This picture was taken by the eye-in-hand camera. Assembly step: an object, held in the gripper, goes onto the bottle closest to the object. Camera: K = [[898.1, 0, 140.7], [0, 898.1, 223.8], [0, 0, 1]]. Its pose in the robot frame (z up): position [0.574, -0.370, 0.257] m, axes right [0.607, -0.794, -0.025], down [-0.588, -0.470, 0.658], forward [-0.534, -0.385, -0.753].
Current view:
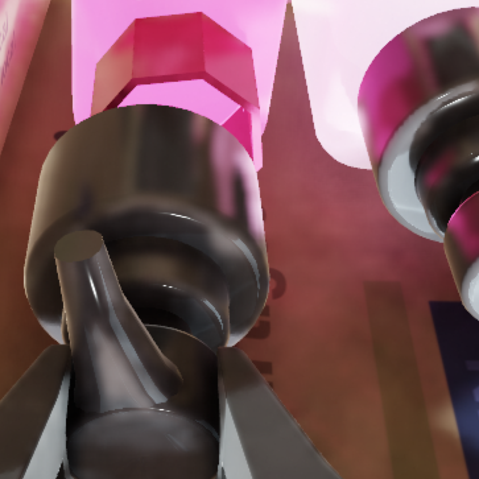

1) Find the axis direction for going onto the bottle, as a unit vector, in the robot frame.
[0.00, 0.00, -1.00]
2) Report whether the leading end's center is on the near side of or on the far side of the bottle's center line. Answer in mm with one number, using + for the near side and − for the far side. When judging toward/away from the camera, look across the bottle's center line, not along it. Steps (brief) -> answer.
Leading end at (148, 195), bottle at (177, 146)
Gap along the axis ≈ 8.6 mm
Pushed straight on, it lands at (149, 163)
Its miss has a component of 17.0 px to the far side
Scale that way ≈ 4.83 px/mm
Offset = 17.0 / 4.83 = 3.5 mm
Answer: -3.5
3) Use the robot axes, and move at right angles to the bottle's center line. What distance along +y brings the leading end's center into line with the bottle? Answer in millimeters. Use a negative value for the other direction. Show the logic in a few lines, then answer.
Move right ≈ 4.6 mm, along [0.61, -0.79, 0.00]
Move to the far side ≈ -3.5 mm, along [-0.79, -0.61, 0.00]
y: 4.6 × -0.79 + -3.5 × -0.61 = -1.5 mm
Answer: -1.5
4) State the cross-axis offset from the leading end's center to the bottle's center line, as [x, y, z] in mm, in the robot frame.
[5.6, -1.5, 0.0]
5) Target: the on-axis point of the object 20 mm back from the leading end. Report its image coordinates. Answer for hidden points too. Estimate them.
(146, 284)
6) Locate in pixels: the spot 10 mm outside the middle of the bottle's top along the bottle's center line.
(177, 184)
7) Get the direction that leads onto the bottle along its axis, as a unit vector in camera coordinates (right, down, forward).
[0.02, -0.66, 0.75]
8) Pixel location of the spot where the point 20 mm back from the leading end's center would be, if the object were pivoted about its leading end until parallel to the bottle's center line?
(145, 284)
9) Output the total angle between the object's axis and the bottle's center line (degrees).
0
